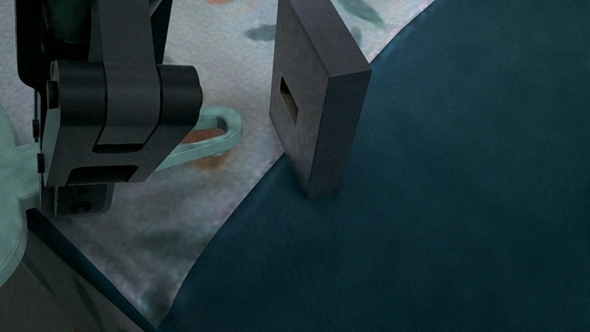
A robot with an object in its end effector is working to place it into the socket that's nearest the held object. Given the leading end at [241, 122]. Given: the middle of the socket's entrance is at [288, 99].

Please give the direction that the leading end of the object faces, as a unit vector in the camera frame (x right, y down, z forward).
[0.94, -0.24, 0.26]
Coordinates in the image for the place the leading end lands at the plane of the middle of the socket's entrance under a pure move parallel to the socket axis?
[290, 112]
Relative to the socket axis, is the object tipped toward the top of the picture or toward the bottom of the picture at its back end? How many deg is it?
Down, 1°
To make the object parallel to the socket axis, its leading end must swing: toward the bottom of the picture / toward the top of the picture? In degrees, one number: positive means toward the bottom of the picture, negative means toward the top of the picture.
+1
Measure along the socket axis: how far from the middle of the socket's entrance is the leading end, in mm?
19.7 mm
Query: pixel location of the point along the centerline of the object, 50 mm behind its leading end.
[106, 153]
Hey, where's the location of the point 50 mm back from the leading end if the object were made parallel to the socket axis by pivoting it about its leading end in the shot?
[105, 150]
